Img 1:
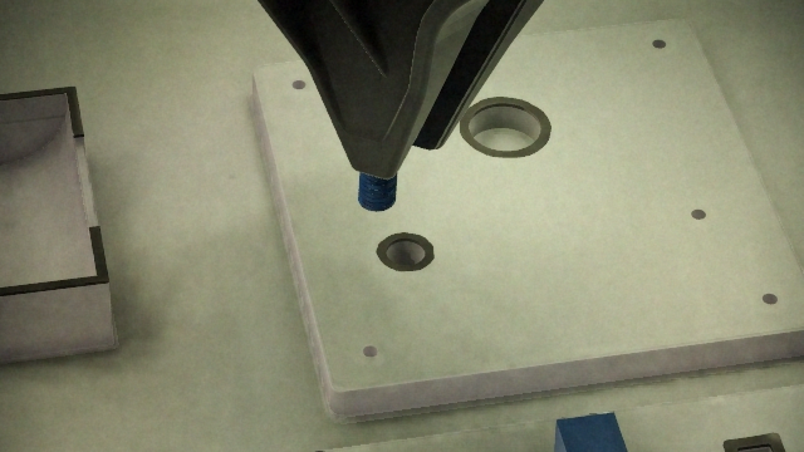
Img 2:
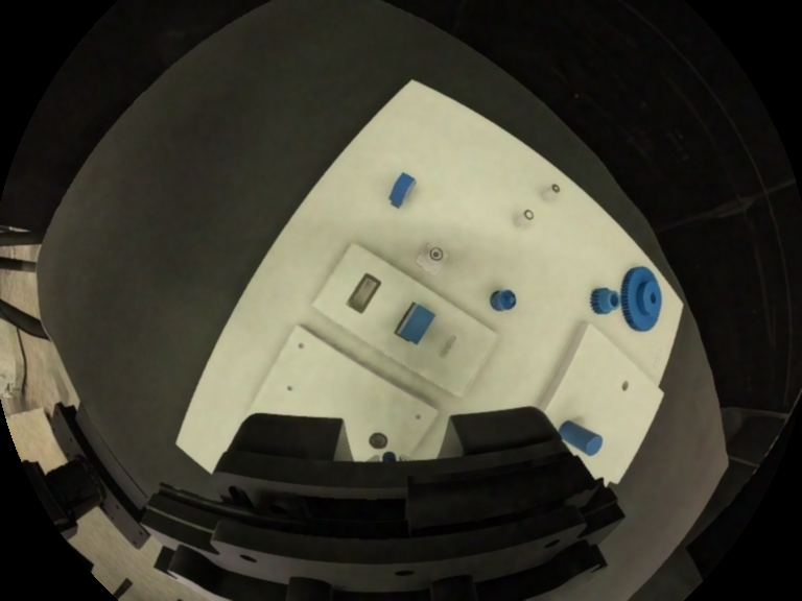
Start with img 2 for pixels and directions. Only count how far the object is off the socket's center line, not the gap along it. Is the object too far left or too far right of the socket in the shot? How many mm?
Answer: Right, 6.3 mm
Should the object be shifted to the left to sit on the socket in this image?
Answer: Yes
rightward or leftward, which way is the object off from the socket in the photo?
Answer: rightward
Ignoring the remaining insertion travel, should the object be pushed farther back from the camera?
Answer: No.
